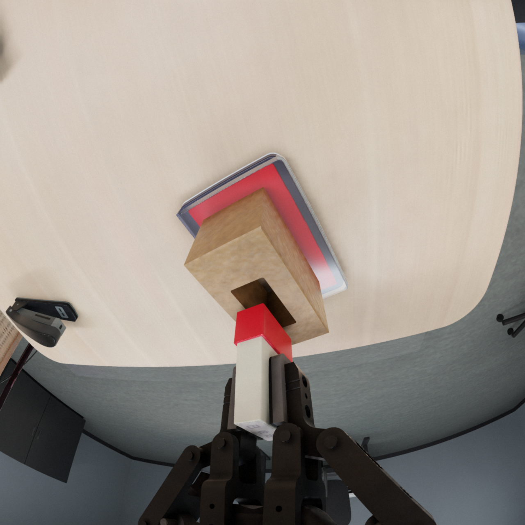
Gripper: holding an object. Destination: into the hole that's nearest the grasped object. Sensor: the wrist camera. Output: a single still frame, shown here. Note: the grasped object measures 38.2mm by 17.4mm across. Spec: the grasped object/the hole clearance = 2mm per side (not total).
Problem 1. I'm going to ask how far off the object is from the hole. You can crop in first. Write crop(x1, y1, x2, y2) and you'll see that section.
crop(150, 180, 410, 440)
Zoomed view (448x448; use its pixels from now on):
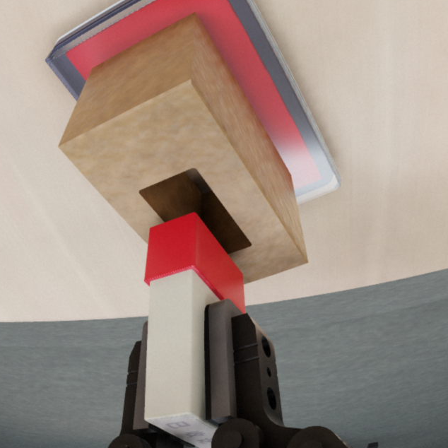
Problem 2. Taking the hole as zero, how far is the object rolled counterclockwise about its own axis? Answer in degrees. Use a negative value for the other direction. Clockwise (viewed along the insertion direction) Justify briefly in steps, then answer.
Across its leading end, its midline runs from (176, 259) to (221, 245)
Matched to the hole, that would run from (177, 260) to (220, 244)
So it's rolled about 2° clockwise
Answer: -2
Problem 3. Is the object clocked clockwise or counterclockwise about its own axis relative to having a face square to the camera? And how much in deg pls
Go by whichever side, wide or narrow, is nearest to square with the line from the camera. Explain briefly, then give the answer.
Across its leading end, its midline runs from (176, 259) to (221, 245)
Square to the camera, that would run from (173, 252) to (223, 252)
So it's rolled about 28° counterclockwise
Answer: counterclockwise, 28°
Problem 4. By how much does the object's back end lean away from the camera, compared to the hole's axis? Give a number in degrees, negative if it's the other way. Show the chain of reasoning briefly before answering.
If it were straight, the object would be seen about 50° from end-on
It's seen about 51° from end-on
Its back end leans 51 - 50 = 1° farther from the camera, so its leading end points closer to the camera
Answer: 1
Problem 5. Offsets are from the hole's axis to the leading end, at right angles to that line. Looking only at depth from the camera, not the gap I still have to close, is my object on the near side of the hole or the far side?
It's on the far side.
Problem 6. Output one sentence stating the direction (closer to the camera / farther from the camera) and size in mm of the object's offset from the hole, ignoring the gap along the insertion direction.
The object is 10.4 mm farther from the camera.
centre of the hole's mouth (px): (198, 220)
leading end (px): (198, 252)
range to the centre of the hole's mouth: 15.9 cm
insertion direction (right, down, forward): [0.02, -0.59, 0.80]
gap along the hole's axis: 5.8 mm
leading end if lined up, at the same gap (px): (197, 232)
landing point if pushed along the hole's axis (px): (199, 240)
